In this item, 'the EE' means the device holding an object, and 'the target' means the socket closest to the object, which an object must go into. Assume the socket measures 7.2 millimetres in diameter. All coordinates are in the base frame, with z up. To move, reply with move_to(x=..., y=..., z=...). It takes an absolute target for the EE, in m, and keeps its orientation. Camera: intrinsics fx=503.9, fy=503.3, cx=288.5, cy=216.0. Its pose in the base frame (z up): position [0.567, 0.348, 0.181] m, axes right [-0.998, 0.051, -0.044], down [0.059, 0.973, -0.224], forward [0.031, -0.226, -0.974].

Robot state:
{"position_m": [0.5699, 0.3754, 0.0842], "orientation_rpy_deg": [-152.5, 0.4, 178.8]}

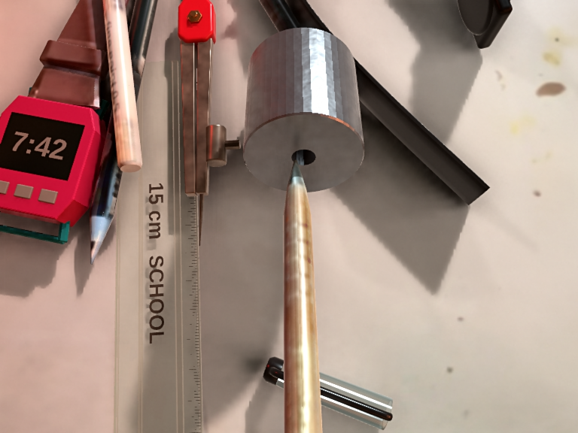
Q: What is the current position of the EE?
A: [0.5699, 0.3754, 0.0842]
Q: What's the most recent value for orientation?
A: [-152.5, 0.4, 178.8]
